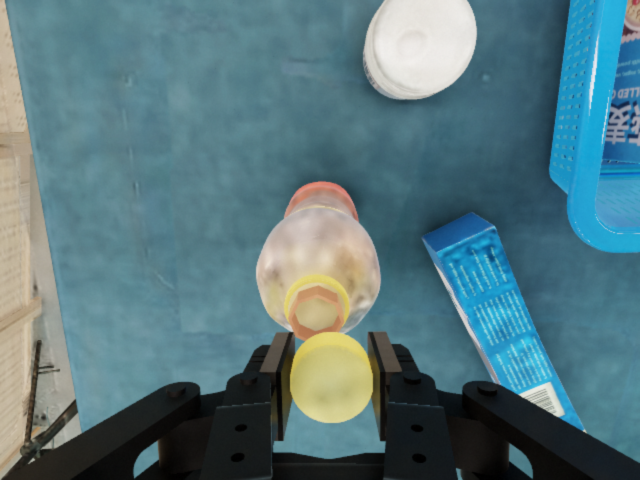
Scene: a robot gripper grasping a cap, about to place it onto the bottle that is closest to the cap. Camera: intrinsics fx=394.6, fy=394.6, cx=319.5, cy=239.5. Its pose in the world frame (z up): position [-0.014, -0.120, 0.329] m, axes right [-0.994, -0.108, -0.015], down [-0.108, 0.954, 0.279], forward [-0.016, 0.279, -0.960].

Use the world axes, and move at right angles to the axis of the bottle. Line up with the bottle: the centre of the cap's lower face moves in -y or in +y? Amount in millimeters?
-y, 7 mm
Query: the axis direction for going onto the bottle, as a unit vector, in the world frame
[0.00, 0.00, -1.00]
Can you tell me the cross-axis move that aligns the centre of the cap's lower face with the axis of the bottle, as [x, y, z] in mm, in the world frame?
[7.0, -7.4, 0.0]
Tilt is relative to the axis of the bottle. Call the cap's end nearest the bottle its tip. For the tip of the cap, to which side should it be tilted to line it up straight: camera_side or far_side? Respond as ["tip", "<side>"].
["tip", "camera_side"]
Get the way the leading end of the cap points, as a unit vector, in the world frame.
[-0.01, 0.15, -0.99]
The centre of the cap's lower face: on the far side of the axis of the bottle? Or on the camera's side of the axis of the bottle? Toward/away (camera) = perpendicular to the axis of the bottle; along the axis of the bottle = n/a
Far side
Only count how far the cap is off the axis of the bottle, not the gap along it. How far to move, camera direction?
8 mm toward the camera.
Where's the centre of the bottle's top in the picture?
[316, 320]
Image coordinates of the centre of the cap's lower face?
[330, 367]
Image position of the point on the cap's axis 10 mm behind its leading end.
[331, 380]
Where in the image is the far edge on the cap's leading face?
[330, 403]
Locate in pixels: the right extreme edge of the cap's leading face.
[369, 368]
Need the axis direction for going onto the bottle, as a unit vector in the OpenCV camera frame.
[0.01, -0.28, 0.96]
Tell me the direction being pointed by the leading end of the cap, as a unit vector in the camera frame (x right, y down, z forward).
[0.01, -0.13, 0.99]
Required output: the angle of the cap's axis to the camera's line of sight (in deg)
25.7 degrees
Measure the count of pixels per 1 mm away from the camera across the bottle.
2.1
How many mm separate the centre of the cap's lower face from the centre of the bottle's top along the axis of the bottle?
22 mm
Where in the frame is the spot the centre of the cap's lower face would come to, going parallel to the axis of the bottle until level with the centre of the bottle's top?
[330, 337]
